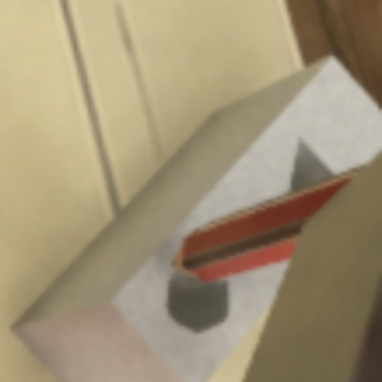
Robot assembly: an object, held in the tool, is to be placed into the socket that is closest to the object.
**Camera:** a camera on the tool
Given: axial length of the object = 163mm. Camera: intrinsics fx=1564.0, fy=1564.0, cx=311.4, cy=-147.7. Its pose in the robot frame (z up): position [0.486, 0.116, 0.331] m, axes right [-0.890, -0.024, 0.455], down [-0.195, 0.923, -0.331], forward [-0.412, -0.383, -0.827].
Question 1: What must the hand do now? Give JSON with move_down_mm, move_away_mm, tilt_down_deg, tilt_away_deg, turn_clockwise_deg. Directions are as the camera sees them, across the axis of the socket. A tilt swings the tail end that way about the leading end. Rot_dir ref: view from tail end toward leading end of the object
{"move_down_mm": 5.5, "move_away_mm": 3.3, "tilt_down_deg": 0, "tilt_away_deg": 4, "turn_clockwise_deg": 0}
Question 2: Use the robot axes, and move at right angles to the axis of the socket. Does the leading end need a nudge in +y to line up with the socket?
yes
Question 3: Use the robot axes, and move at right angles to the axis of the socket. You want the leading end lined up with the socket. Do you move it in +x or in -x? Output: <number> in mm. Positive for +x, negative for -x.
-4.8
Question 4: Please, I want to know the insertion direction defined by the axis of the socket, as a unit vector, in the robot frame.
[0.00, 0.00, -1.00]
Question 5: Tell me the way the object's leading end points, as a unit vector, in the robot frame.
[-0.07, -0.02, -1.00]
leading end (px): (173, 264)
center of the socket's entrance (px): (198, 296)
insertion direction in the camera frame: [-0.46, 0.33, 0.83]
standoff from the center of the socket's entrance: 0.9 mm
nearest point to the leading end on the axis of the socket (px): (201, 295)
